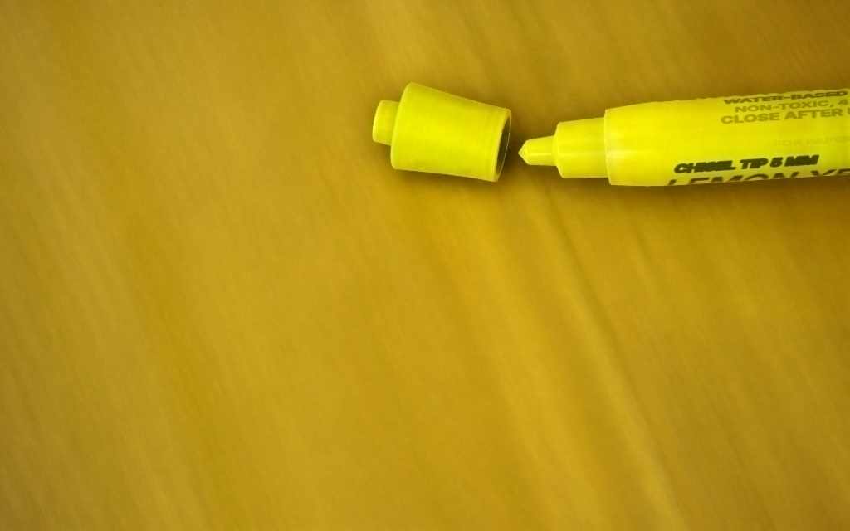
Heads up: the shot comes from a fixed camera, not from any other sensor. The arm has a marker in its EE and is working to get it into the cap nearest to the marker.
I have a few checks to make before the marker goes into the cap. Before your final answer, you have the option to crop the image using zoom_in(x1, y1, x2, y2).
zoom_in(440, 30, 650, 240)
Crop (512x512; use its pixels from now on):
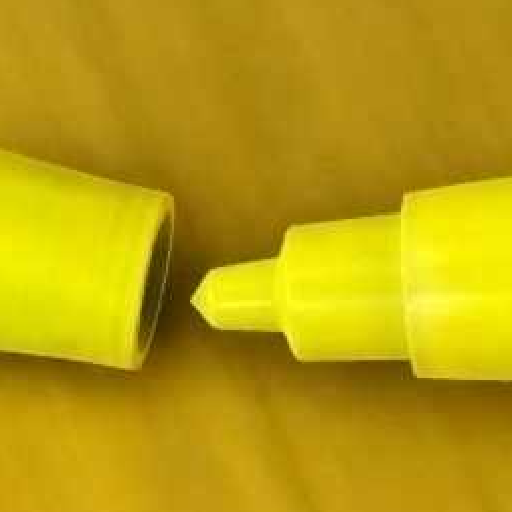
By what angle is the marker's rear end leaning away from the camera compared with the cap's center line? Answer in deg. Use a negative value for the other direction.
-1
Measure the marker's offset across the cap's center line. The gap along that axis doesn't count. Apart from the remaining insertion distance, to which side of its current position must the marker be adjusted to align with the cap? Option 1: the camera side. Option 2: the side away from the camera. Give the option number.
2
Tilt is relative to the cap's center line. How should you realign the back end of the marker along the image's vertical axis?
Tilt it down
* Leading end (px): (190, 300)
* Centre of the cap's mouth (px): (154, 282)
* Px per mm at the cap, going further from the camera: 1.4
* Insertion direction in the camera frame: [-0.97, -0.20, 0.14]
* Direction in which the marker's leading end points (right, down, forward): [-0.99, 0.06, 0.16]
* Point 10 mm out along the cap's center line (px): (266, 305)
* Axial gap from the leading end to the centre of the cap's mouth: 3.9 mm
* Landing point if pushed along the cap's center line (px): (146, 291)
